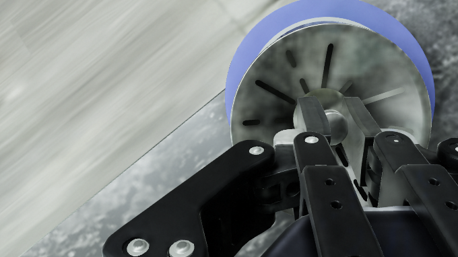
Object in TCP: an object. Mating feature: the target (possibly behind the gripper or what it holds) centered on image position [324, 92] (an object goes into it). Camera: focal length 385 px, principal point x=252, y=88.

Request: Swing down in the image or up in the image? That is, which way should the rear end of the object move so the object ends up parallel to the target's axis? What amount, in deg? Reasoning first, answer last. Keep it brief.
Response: Bottom at x=323, y=117
20 mm back along its center line: x=333, y=126
If it were straight, that would be at x=322, y=111
The difference has a component of 14.8 px down in the image
At about 2.43 px/mm, that's 14.8 / 2.43 = 6.1 mm
Its rear end leans asin(6.1 / 20) = 18° that way, so its bottom points up in the image
Final answer: Up, 18°
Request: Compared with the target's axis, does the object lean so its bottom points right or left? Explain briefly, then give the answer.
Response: Bottom at x=323, y=117
20 mm back along its center line: x=333, y=126
If it were straight, that would be at x=322, y=111
The difference has a component of 10.0 px right
At about 2.49 px/mm, that's 10.0 / 2.49 = 4.0 mm
Its rear end leans asin(4.0 / 20) = 12° that way, so its bottom points left
Final answer: Left
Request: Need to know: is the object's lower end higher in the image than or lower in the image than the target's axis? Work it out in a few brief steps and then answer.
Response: Bottom at x=323, y=117, target at x=324, y=92
Gap along the axis ≈ 16.9 mm
Pushed straight in, it lands at x=323, y=121
Its miss has a component of 29.2 px down in the image
Scale that way ≈ 1.96 px/mm
Offset = 29.2 / 1.96 = 14.9 mm
Final answer: Lower
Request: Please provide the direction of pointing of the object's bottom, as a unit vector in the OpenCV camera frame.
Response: [-0.03, -0.12, 0.99]
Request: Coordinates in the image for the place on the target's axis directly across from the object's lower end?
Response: x=324, y=85
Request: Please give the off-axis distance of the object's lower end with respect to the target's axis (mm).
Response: 15.0 mm
